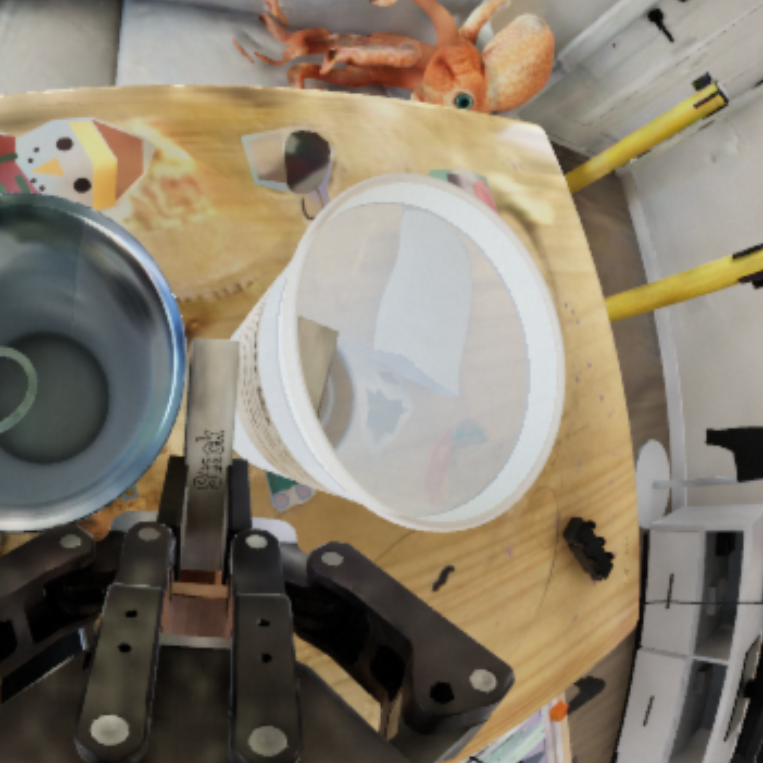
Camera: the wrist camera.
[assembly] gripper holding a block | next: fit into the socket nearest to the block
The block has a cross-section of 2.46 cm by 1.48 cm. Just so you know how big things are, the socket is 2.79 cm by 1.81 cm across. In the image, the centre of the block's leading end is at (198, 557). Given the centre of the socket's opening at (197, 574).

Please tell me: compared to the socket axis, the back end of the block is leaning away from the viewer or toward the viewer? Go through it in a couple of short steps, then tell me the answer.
If it were straight, the block would be seen about 79° from end-on
It's seen about 69° from end-on
Its back end leans 79 - 69 = 10° toward the viewer, so its leading end points away from the viewer
Final answer: toward
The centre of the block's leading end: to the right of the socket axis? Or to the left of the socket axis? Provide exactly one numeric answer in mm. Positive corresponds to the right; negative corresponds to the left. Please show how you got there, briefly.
Leading end at (198, 557), socket at (197, 574)
Gap along the axis ≈ 6.2 mm
Pushed straight in, it lands at (196, 574)
Its miss has a component of 0.3 px to the left
Scale that way ≈ 2.88 px/mm
Offset = 0.3 / 2.88 = 0.1 mm
Final answer: -0.1
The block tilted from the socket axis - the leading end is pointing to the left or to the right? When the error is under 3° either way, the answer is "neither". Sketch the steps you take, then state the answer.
Leading end at (198, 557)
50 mm back along its center line: (208, 416)
If it were straight, that would be at (214, 416)
The difference has a component of 5.2 px to the left
At about 2.93 px/mm, that's 5.2 / 2.93 = 1.8 mm
Its back end leans asin(1.8 / 50) = 2° that way, so its leading end points to the right
Final answer: neither
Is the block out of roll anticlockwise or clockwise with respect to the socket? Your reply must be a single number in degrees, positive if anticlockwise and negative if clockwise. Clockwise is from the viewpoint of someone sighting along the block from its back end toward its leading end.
-3
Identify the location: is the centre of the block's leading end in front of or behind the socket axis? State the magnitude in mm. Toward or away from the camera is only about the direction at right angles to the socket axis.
Hard to tell from this view: somewhere between 3.0 mm in front and 12.0 mm behind. A closer look or another angle would help.
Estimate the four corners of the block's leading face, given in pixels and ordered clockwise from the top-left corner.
(177, 544), (217, 546), (223, 571), (177, 569)
